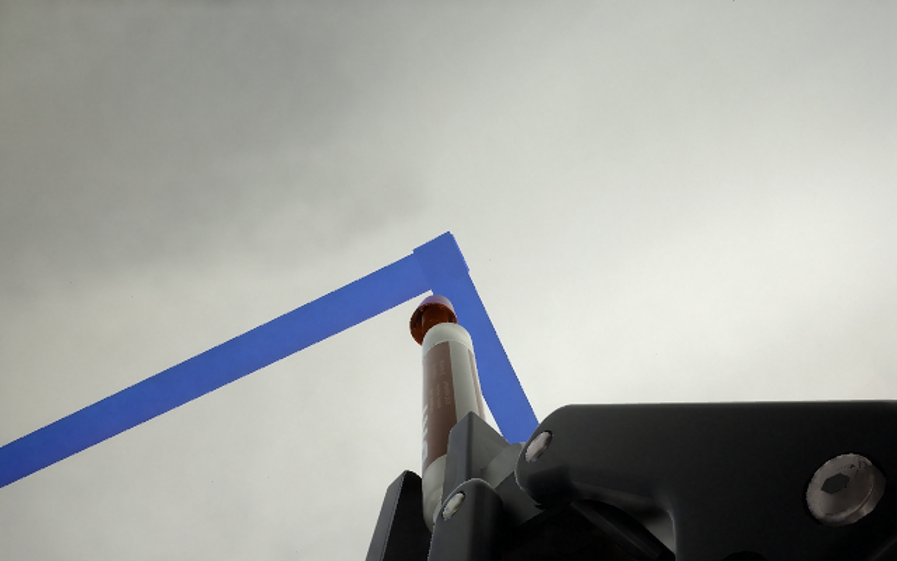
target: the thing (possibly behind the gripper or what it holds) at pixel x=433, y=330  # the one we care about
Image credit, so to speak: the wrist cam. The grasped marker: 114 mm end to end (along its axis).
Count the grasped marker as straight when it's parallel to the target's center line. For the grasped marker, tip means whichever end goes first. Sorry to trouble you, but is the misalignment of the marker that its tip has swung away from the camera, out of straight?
No
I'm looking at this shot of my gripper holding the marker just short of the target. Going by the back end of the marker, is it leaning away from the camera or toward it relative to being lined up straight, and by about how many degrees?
Away from the camera, 4°
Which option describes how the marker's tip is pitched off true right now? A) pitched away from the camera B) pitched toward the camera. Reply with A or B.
B
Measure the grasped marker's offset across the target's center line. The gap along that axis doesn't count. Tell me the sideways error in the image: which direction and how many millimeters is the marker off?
Right, 5.9 mm
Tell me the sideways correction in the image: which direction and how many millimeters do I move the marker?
Left, 5.9 mm
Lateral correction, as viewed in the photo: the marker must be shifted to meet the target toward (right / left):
Left
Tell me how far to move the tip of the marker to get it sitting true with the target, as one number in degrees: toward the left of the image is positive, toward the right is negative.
-4°
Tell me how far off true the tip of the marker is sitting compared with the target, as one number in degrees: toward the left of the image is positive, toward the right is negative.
4°
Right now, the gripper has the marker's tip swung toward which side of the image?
Left
